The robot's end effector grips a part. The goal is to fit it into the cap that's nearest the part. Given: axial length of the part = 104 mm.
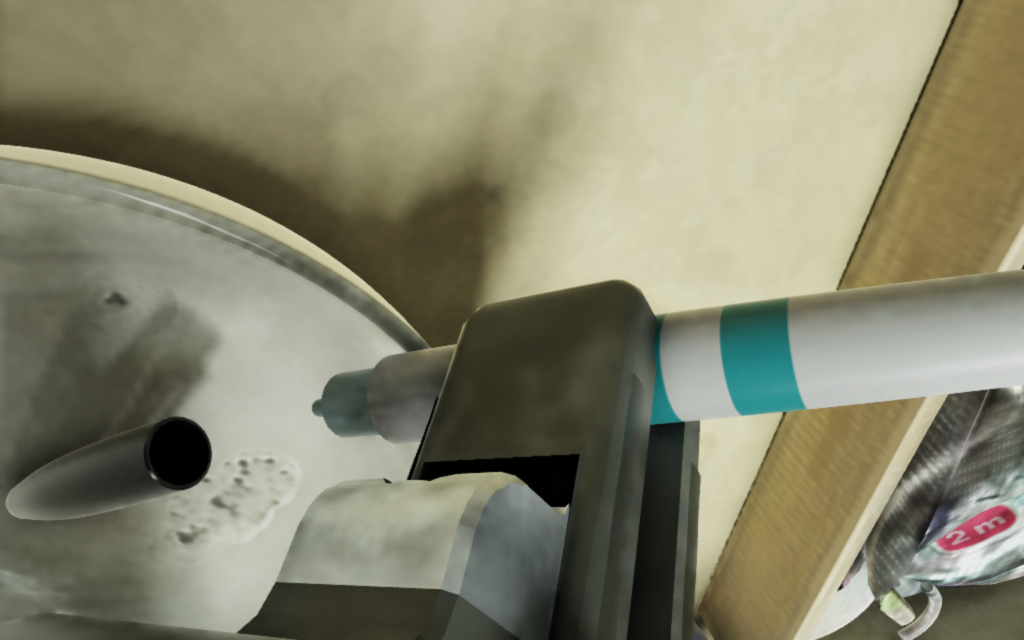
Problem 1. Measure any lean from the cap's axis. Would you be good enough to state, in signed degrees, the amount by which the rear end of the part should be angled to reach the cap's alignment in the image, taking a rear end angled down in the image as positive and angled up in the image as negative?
-8°
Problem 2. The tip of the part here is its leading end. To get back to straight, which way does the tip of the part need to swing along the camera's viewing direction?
Toward the camera
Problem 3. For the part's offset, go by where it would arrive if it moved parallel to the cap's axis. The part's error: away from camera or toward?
Away from the camera.
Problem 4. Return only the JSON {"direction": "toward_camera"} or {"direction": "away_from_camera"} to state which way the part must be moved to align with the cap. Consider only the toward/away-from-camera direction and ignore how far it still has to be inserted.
{"direction": "toward_camera"}
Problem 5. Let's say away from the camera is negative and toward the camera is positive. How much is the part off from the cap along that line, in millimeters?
-3.0 mm
